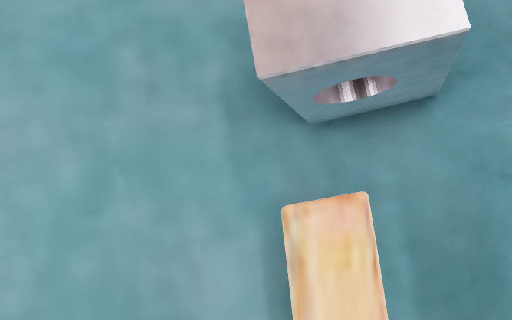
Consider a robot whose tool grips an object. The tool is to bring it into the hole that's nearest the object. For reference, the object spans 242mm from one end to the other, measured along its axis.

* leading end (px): [324, 198]
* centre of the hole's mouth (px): [355, 90]
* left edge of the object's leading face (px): [281, 206]
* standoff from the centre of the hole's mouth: 30.8 mm
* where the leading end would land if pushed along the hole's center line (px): [304, 100]
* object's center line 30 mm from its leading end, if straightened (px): [346, 304]
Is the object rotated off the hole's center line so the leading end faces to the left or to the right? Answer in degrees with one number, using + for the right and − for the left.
4
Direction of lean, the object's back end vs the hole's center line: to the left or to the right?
left
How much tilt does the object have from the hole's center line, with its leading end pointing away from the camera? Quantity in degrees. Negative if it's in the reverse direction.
-1
